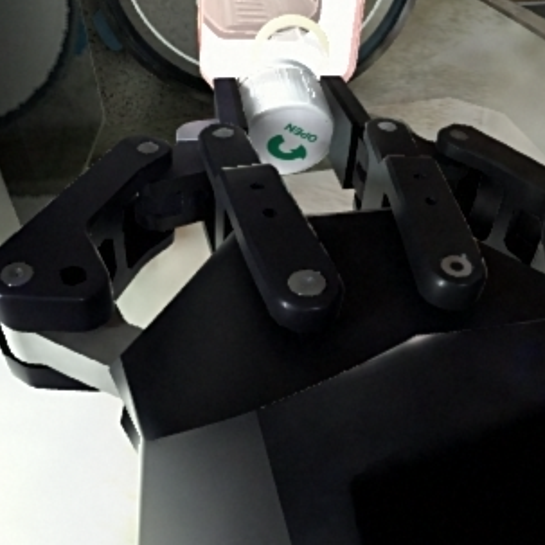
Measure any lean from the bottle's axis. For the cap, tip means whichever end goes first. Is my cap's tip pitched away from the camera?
No.
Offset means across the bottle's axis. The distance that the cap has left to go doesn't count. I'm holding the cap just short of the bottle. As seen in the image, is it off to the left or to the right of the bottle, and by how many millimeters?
To the left, 10.6 mm
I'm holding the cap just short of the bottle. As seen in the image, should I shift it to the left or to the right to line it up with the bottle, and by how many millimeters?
To the right, 10.6 mm
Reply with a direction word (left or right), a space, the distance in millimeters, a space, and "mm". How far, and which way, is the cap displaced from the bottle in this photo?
left 10.6 mm
